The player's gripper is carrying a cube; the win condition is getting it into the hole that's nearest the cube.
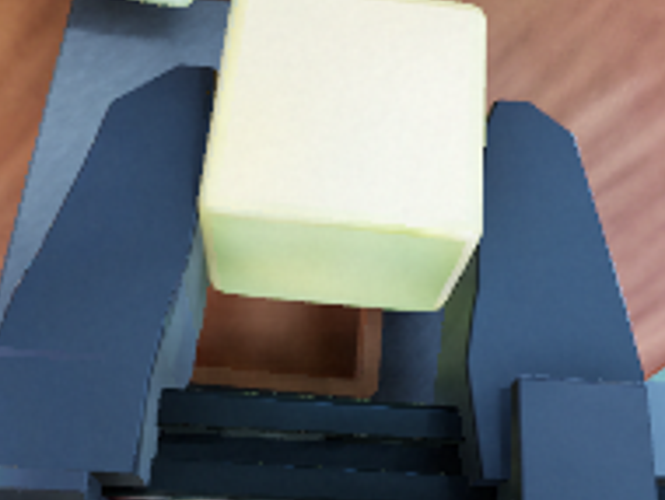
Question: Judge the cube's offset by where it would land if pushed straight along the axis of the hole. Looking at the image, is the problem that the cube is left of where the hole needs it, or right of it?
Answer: It's right of it.
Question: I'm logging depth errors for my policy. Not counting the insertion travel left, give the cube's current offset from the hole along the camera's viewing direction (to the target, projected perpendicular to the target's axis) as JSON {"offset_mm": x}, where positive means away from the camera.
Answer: {"offset_mm": 2.7}
